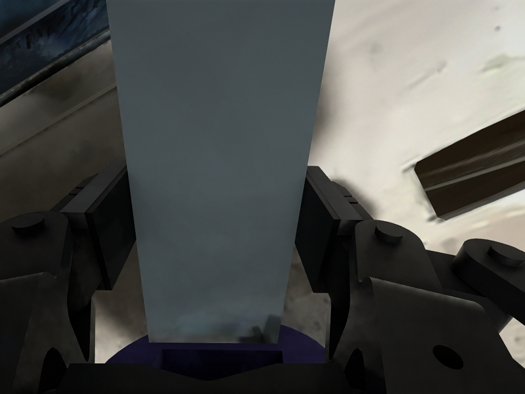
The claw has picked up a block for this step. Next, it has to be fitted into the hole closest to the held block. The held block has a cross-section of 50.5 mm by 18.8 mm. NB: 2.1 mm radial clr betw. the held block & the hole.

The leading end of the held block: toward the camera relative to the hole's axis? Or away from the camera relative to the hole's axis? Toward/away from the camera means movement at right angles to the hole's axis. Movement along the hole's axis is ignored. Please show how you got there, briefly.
Leading end at (214, 324), hole at (216, 364)
Gap along the axis ≈ 14.9 mm
Pushed straight in, it lands at (216, 358)
Its miss has a component of 5.8 px away from the camera
Scale that way ≈ 1.31 px/mm
Offset = 5.8 / 1.31 = 4.4 mm
Answer: Away

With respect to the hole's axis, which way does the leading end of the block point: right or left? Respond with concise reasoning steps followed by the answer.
Leading end at (214, 324)
50 mm back along its center line: (217, 217)
If it were straight, that would be at (208, 206)
The difference has a component of 7.0 px right
At about 2.65 px/mm, that's 7.0 / 2.65 = 2.6 mm
Its rear end leans asin(2.6 / 50) = 3° that way, so its leading end points left
Answer: Left

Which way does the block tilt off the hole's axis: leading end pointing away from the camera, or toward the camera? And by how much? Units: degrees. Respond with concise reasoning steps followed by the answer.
If it were straight, the block would be seen about 67° from end-on
It's seen about 44° from end-on
Its rear end leans 67 - 44 = 23° toward the camera, so its leading end points away from the camera
Answer: Away, 23 degrees

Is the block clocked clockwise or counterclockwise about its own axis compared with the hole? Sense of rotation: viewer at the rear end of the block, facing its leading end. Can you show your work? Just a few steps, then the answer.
Across its leading end, its midline runs from (154, 323) to (273, 325)
Matched to the hole, that would run from (156, 317) to (274, 331)
So it's rolled about 8° counterclockwise
Answer: Counterclockwise

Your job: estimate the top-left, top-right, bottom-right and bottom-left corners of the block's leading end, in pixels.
(159, 307), (270, 309), (277, 343), (149, 342)

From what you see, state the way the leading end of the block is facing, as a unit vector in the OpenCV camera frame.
[-0.05, 0.89, 0.45]

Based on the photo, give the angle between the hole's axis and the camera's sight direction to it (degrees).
60 degrees

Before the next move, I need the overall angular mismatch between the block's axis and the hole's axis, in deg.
23 degrees
